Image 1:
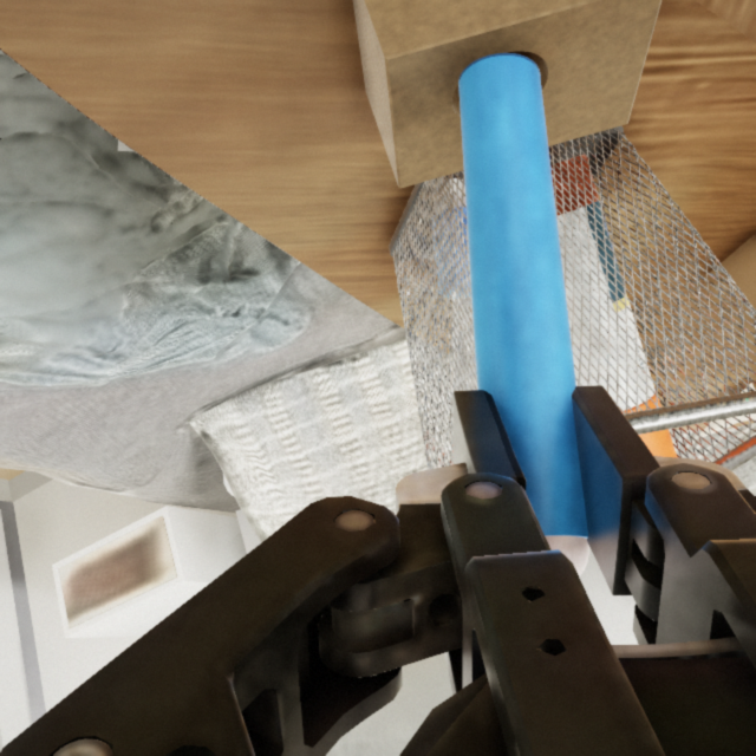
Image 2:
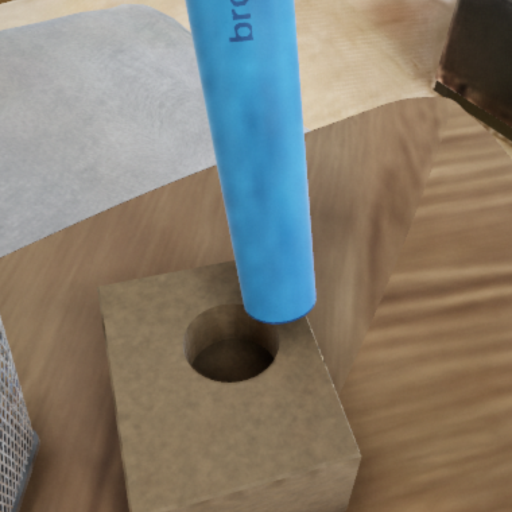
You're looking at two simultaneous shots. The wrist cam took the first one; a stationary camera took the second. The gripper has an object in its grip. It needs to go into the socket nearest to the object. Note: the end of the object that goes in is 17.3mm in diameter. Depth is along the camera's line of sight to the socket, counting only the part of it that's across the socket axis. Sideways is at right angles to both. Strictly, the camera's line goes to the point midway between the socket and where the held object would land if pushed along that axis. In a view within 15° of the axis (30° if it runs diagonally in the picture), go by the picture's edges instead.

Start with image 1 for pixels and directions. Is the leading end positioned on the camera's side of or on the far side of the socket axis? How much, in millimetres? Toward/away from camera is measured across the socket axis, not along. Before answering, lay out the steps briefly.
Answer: Image 1: leading end at x=499, y=79, socket at x=500, y=89
Image 2: leading end at x=279, y=300, socket at x=231, y=341
Let g be the gap along the axis, d the offset away from image 1's camera, and s the offset to the right in image 1
s ≈ 0.5 mm
In image 1 it looks -1.8 mm out along the axis: 0.81 g + 0.59 d = -1.8
In image 2 it looks 12.1 mm across the axis (right is positive): -0.9 d + 0.45 s = 12.1
Solving: g = 7.4 mm, d = -13.2 mm
Final answer: camera's side, 13.2 mm

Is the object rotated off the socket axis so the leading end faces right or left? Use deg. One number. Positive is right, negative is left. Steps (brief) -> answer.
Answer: Leading end at x=499, y=79
50 mm back along its center line: x=518, y=296
If it were straight, that would be at x=582, y=279
The difference has a component of 65.5 px left
At about 5.32 px/mm, that's 65.5 / 5.32 = 12.3 mm
Its tail end leans asin(12.3 / 50) = 14° that way, so its leading end points right
Final answer: 14
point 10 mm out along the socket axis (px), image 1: x=514, y=123
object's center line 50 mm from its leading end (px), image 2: x=251, y=89
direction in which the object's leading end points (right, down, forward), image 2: [0.07, 0.77, 0.64]
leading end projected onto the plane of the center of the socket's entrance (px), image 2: x=279, y=319
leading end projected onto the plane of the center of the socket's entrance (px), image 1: x=488, y=53

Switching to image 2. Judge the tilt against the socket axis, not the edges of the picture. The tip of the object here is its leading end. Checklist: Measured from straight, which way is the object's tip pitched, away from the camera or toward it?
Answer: The tip is pitched 13° toward the camera.

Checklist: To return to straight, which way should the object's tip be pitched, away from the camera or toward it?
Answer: The tip should be pitched 13° away from the camera.
